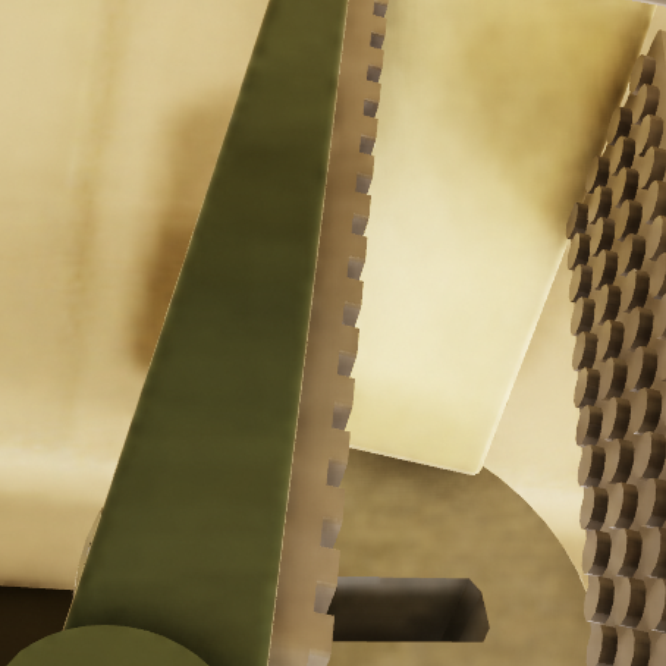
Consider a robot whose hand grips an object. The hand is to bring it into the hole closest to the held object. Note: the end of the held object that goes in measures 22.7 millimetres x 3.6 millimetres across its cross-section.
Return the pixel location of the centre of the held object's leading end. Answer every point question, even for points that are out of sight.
(366, 445)

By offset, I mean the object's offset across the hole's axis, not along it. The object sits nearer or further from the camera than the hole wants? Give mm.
Further, 17.4 mm.

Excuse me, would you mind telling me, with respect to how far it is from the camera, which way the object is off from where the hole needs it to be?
Too far from the camera

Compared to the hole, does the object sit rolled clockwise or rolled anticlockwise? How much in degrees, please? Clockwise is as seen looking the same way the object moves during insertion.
Clockwise, 13 degrees

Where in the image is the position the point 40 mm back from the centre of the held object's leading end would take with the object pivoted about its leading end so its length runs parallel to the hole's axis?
(481, 122)

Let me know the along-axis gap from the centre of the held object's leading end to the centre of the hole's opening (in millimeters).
2.2 mm

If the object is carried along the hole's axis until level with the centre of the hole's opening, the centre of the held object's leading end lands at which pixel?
(361, 459)

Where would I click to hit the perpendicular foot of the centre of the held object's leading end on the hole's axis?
(353, 594)

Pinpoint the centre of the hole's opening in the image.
(348, 608)

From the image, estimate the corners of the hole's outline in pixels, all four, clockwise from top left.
(200, 574), (478, 578), (493, 642), (207, 641)

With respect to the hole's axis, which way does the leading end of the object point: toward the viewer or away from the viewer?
Toward

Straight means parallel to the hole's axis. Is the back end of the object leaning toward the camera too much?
No

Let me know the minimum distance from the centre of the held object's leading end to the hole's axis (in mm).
17.8 mm
